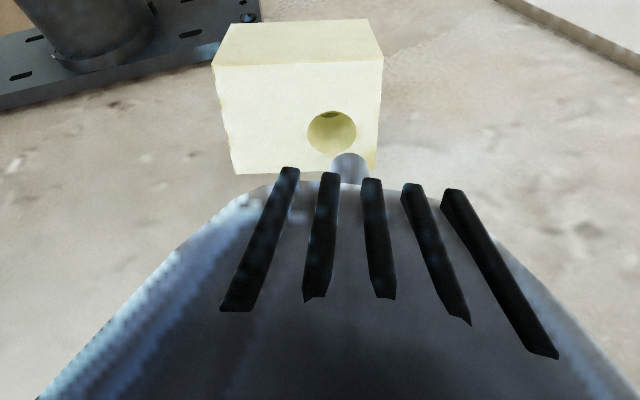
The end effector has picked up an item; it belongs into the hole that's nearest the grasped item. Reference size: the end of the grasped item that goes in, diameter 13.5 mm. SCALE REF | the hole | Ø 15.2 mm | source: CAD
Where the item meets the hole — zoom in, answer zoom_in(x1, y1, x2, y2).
zoom_in(240, 90, 440, 290)
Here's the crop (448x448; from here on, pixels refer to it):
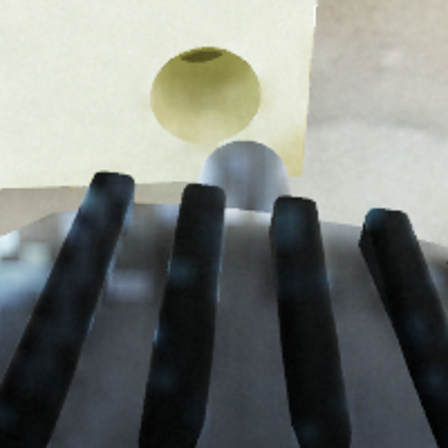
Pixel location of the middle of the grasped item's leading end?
[243, 179]
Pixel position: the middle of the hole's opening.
[205, 97]
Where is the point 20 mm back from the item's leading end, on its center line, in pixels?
[241, 248]
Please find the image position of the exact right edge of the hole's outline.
[261, 89]
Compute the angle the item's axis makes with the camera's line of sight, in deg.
22
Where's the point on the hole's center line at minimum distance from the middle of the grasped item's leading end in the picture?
[210, 138]
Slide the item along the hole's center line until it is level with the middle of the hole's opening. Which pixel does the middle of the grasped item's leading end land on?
[237, 137]
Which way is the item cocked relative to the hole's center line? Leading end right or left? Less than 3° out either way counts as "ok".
right
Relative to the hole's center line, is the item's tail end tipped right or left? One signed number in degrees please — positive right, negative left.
-4
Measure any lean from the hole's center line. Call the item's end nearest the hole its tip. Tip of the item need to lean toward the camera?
Yes
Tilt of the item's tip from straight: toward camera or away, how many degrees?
Away, 14°
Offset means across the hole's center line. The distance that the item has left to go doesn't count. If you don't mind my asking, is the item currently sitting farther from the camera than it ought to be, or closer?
farther
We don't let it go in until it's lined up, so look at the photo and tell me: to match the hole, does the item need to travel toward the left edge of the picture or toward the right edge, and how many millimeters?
Toward the left edge, 3.7 mm
